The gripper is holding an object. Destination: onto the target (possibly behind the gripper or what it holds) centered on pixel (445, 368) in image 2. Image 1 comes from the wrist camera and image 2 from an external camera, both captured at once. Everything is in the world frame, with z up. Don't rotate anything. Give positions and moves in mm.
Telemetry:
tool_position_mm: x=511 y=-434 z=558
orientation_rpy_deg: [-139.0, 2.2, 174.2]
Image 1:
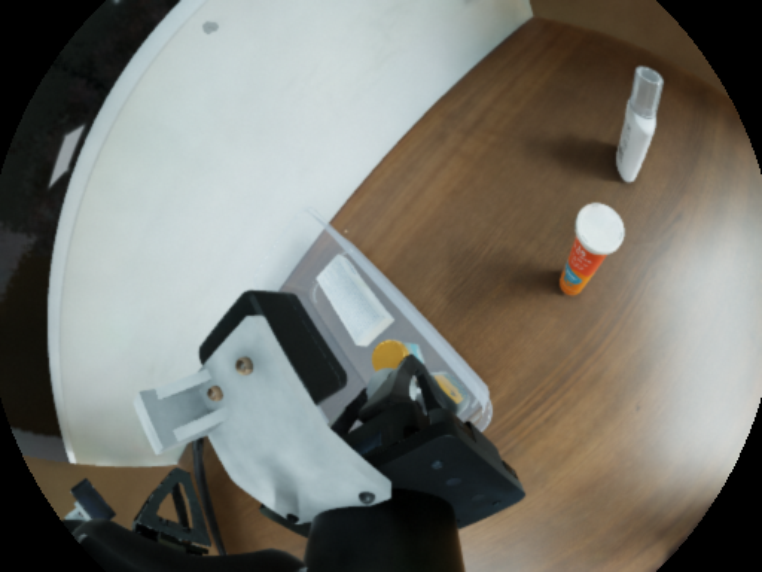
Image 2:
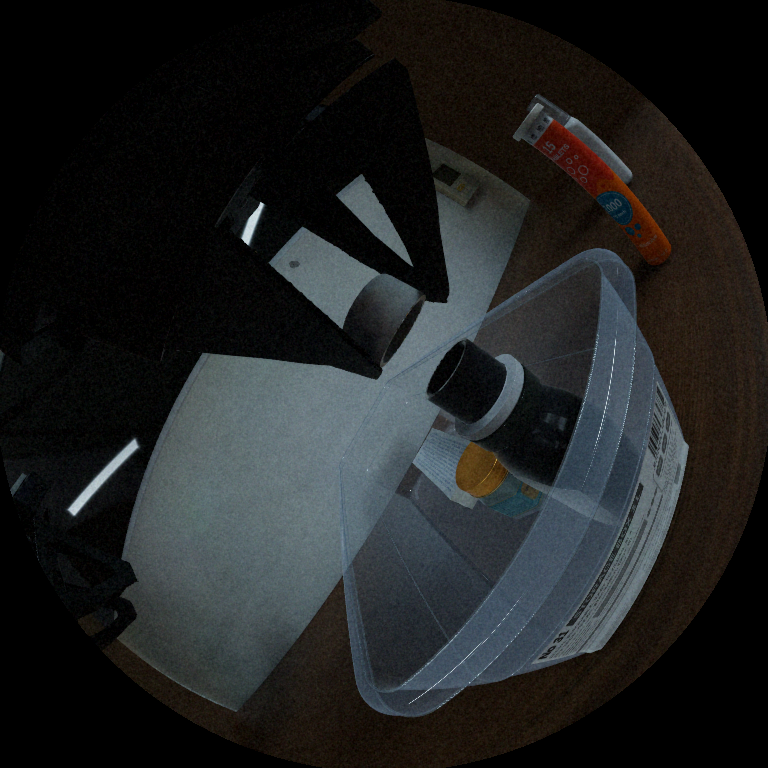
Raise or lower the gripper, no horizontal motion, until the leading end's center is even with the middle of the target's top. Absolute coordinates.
x=511 y=-434 z=542
